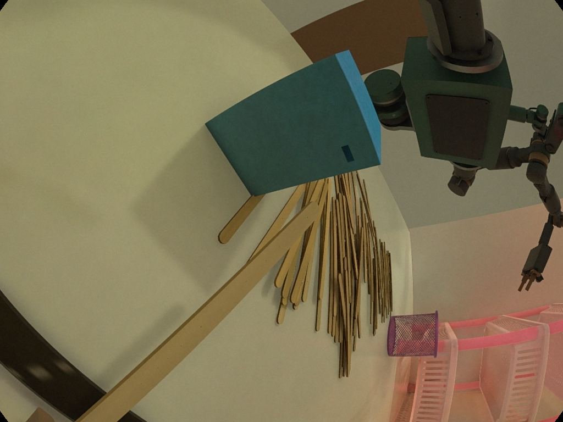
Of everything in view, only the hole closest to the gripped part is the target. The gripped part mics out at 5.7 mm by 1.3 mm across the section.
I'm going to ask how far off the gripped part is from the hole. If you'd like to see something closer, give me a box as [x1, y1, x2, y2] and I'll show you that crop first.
[250, 140, 430, 320]
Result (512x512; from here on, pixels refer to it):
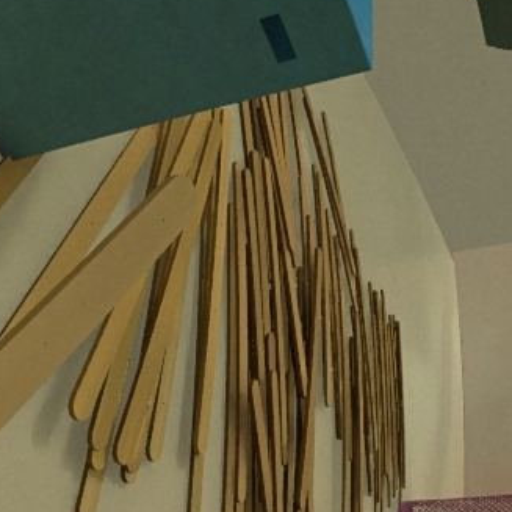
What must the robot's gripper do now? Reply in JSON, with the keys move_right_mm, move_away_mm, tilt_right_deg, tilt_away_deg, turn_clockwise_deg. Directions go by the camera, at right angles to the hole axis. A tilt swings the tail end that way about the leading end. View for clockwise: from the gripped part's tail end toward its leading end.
{"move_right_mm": 4.8, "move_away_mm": -8.0, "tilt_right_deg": 14, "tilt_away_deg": 3, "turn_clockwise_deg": -1}
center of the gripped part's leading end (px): [189, 187]
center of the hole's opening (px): [278, 38]
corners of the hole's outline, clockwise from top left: [258, 19], [279, 13], [297, 58], [277, 63]
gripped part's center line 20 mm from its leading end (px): [96, 286]
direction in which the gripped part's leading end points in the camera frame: [0.56, -0.50, 0.66]
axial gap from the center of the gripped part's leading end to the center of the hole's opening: 27.7 mm
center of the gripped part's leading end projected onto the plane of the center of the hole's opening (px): [233, 73]
